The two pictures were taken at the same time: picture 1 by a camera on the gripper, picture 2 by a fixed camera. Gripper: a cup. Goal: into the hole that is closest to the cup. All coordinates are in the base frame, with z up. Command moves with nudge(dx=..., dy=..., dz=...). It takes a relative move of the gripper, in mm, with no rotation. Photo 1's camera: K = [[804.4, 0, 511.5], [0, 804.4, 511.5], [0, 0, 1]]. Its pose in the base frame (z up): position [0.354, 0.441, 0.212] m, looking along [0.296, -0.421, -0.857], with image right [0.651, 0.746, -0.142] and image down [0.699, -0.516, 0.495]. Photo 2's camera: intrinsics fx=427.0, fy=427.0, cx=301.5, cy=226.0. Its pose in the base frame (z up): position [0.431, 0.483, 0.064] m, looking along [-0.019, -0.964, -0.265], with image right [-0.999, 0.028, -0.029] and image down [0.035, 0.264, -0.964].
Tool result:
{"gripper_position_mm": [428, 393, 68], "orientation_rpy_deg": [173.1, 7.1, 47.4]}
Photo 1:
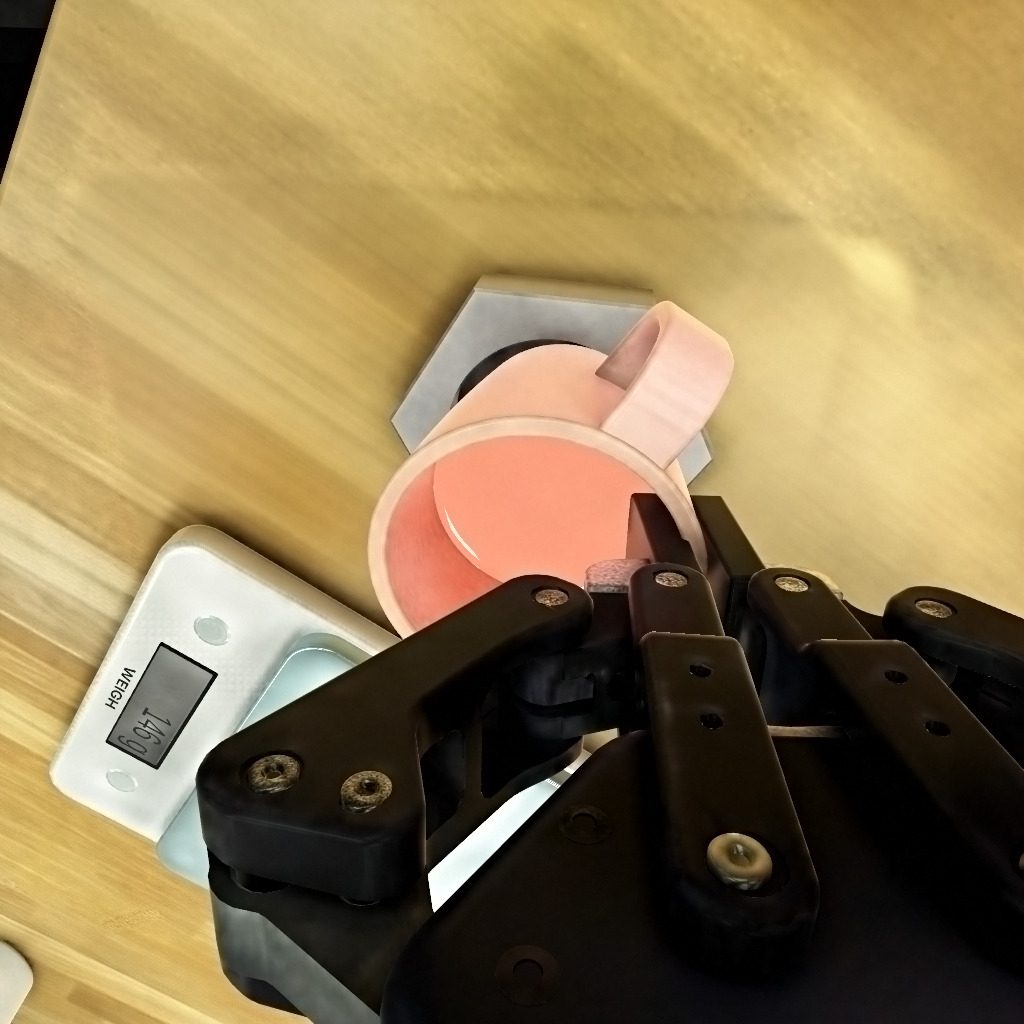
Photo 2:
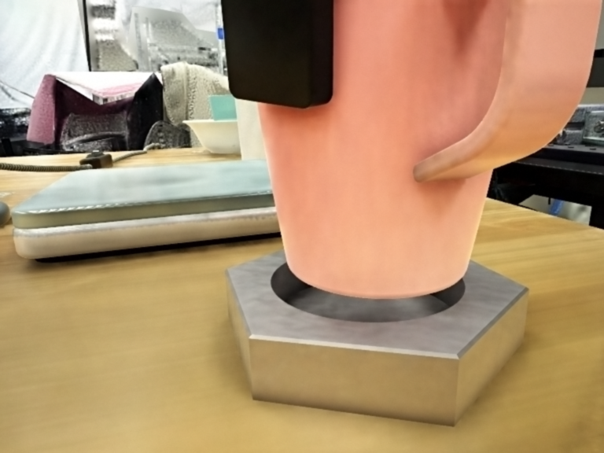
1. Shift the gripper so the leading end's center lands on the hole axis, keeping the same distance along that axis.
nudge(dx=1, dy=-7, dz=0)

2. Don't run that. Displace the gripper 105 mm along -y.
nudge(dx=0, dy=-105, dz=0)
